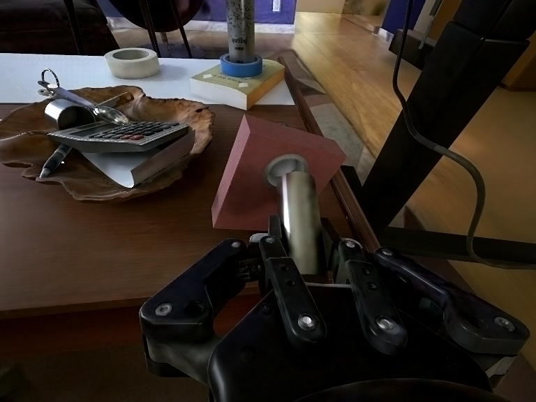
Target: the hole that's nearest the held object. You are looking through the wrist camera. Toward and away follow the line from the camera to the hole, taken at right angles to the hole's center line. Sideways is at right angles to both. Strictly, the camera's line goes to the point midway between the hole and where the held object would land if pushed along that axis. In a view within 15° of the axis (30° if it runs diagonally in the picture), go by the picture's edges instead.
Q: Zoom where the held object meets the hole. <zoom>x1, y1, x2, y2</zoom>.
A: <zoom>220, 120, 430, 330</zoom>
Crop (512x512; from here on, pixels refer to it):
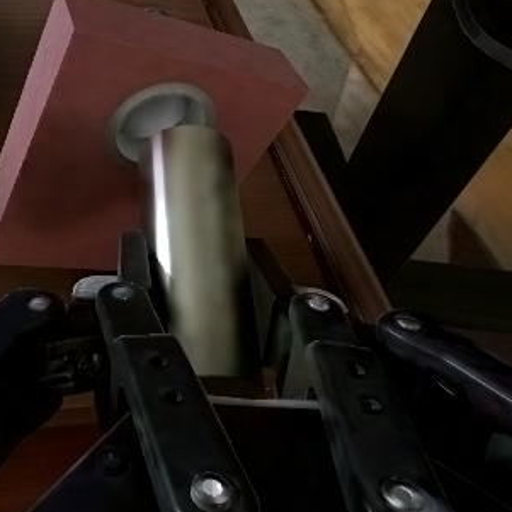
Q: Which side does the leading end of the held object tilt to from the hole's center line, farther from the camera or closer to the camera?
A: closer
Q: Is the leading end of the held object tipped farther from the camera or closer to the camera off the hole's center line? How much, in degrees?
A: closer, 3°
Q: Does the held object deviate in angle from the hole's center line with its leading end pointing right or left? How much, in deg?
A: right, 15°
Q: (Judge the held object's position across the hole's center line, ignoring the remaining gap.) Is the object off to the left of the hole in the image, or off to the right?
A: It's off to the right.
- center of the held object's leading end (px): (184, 155)
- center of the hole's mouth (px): (160, 130)
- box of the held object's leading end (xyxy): [138, 125, 232, 182]
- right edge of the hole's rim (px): (203, 110)
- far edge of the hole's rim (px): (173, 158)
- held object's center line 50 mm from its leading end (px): (195, 294)
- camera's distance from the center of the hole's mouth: 19.5 cm
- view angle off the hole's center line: 45°
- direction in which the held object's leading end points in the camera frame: [0.01, -0.84, 0.55]
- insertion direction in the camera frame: [-0.23, -0.73, 0.64]
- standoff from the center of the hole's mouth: 15.3 mm
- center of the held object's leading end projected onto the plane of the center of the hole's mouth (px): (171, 126)
